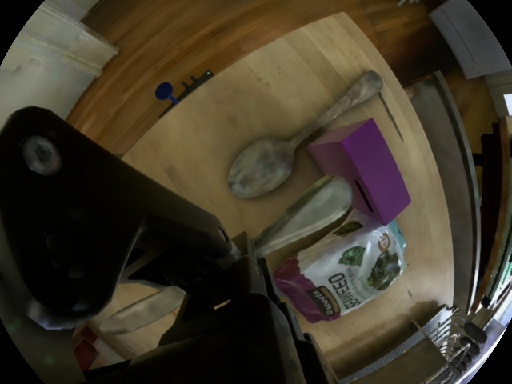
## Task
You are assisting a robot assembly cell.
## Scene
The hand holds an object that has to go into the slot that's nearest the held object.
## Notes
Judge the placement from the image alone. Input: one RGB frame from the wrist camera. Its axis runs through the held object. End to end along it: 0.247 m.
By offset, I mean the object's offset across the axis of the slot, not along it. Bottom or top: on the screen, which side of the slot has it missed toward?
top

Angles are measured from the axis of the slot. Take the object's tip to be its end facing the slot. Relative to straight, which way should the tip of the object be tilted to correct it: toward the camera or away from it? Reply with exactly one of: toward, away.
toward

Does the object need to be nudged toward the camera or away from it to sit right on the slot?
Away from it

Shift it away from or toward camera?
Away
